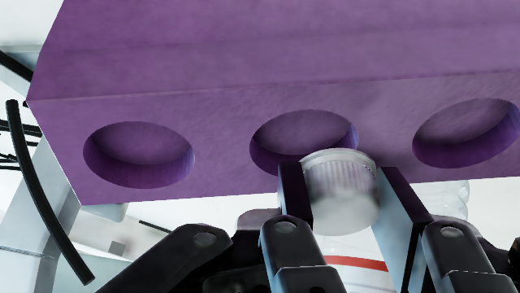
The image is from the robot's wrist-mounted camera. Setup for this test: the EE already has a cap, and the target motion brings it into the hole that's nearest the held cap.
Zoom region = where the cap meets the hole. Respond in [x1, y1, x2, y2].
[170, 3, 460, 293]
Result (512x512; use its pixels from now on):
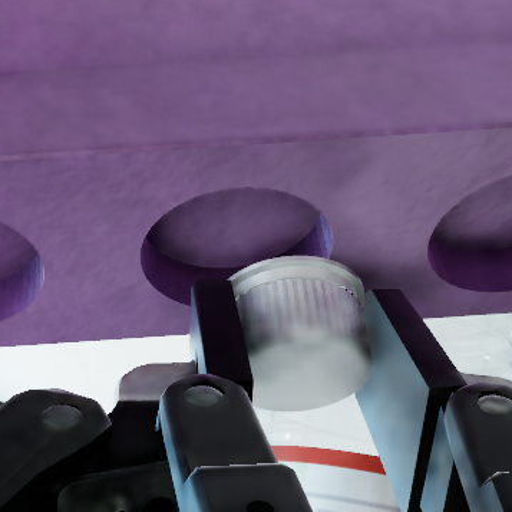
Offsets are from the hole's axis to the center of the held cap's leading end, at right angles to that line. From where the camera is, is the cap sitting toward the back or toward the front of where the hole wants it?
back
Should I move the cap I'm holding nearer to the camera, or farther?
I should move it nearer.
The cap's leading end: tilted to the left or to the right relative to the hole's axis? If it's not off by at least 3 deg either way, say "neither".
neither
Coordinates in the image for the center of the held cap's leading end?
(287, 300)
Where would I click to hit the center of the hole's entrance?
(236, 253)
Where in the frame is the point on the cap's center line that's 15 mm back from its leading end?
(298, 371)
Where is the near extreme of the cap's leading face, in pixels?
(282, 254)
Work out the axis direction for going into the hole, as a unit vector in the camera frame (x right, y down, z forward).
[-0.06, -0.78, 0.63]
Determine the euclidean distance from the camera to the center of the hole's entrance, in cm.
16.4 cm
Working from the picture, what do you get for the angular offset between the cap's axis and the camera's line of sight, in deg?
55 deg
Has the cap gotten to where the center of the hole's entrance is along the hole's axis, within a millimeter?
Yes
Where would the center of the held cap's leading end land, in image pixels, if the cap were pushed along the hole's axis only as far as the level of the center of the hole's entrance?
(287, 297)
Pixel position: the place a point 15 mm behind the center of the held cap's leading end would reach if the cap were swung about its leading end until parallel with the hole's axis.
(300, 370)
